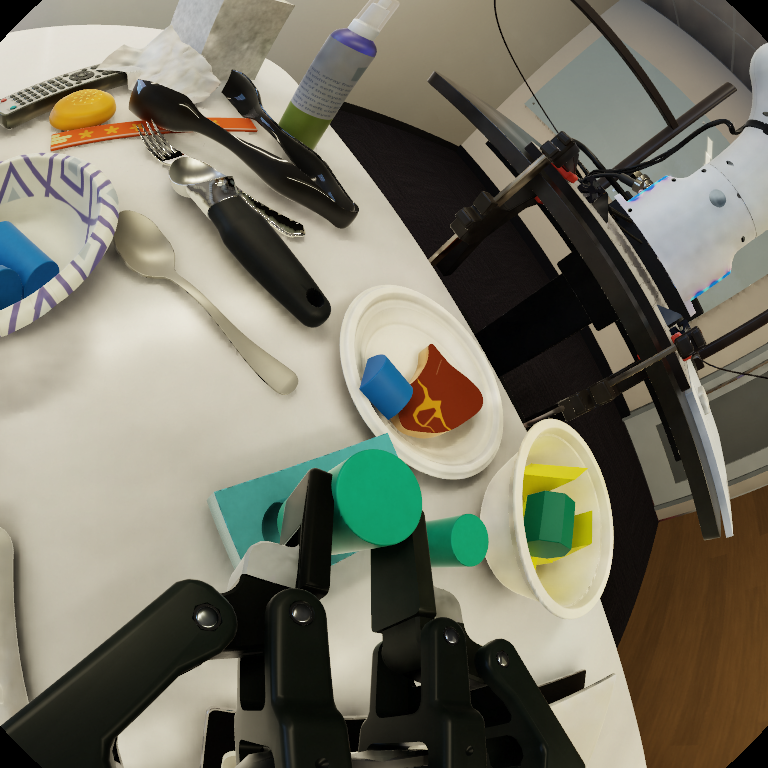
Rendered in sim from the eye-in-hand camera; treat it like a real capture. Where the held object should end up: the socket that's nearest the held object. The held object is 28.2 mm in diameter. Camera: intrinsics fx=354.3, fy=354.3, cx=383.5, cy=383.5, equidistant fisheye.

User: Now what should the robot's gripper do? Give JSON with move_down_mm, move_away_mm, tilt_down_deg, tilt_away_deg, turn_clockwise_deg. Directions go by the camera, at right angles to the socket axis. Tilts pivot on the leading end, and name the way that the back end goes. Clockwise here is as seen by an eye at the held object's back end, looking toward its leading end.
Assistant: {"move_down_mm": 1.1, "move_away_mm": -3.0, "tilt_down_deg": 4, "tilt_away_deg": 0, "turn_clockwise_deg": 0}
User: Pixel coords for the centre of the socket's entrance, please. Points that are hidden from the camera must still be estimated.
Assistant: (293,529)
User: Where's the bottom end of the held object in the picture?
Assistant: (309,524)
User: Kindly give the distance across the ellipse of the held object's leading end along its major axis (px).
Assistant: 67 px
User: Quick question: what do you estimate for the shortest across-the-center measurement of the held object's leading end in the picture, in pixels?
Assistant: 61 px
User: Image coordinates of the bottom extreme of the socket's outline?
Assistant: (299,560)
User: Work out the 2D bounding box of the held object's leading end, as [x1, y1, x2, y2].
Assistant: [276, 492, 340, 557]
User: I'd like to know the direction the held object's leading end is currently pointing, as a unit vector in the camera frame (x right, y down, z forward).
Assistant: [-0.52, 0.46, 0.71]
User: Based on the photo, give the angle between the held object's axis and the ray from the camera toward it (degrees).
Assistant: 22°
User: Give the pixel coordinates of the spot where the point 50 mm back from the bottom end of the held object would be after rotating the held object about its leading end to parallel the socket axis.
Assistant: (371,513)
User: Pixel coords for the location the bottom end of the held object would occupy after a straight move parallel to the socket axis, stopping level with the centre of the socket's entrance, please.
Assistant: (299,525)
